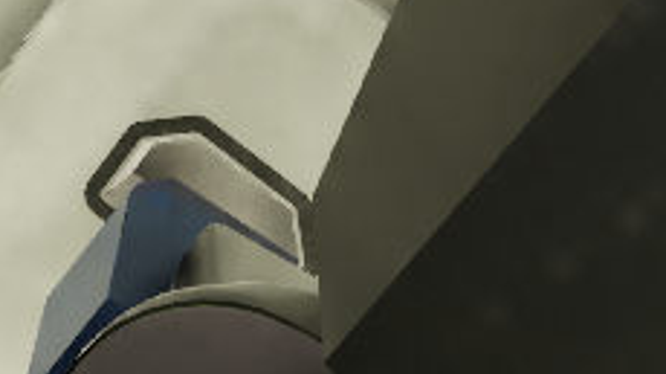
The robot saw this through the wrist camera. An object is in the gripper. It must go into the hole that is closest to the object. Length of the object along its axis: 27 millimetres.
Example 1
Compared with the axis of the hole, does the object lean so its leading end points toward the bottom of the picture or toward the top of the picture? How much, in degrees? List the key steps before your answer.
Leading end at [209, 252]
10 mm back along its center line: [199, 314]
If it were straight, that would be at [185, 281]
The difference has a component of 33.2 px toward the bottom of the picture
At about 12.31 px/mm, that's 33.2 / 12.31 = 2.7 mm
Its back end leans asin(2.7 / 10) = 16° that way, so its leading end points toward the top of the picture
Answer: up, 16°
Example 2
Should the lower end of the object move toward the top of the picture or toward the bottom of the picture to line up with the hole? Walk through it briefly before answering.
Leading end at [209, 252], hole at [212, 215]
Gap along the axis ≈ 30.6 mm
Pushed straight in, it lands at [269, 179]
Its miss has a component of 38.6 px toward the top of the picture
Scale that way ≈ 10.31 px/mm
Offset = 38.6 / 10.31 = 3.7 mm
Answer: down
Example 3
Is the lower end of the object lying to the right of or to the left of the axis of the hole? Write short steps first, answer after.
Leading end at [209, 252], hole at [212, 215]
Gap along the axis ≈ 30.6 mm
Pushed straight in, it lands at [269, 179]
Its miss has a component of 57.6 px right
Scale that way ≈ 10.38 px/mm
Offset = 57.6 / 10.38 = 5.5 mm
Answer: right
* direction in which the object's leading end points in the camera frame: [0.10, -0.46, 0.88]
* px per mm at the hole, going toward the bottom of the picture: 10.2
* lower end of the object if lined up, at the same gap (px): [143, 293]
